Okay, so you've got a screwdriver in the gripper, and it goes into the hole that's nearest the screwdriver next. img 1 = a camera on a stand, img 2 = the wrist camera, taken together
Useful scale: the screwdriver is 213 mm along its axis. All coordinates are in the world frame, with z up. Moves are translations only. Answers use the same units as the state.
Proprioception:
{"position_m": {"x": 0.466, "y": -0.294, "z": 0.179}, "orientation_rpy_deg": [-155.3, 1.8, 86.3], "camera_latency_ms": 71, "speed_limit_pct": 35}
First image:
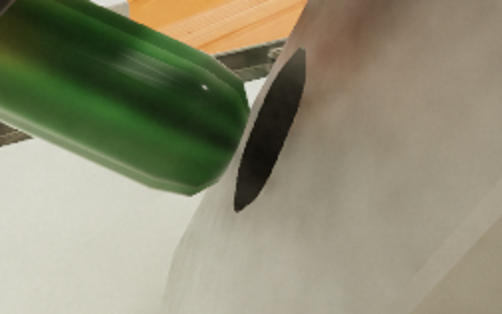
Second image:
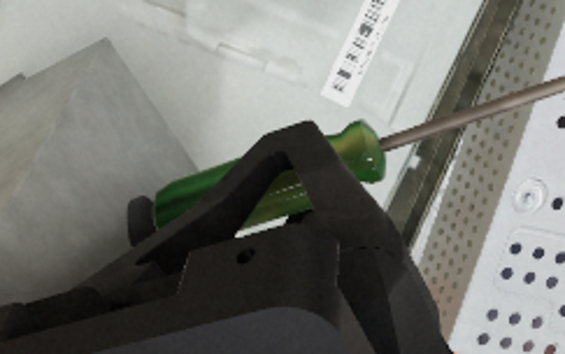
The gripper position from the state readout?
{"x": 0.466, "y": -0.294, "z": 0.179}
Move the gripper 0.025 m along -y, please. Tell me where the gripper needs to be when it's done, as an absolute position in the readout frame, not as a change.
{"x": 0.466, "y": -0.319, "z": 0.179}
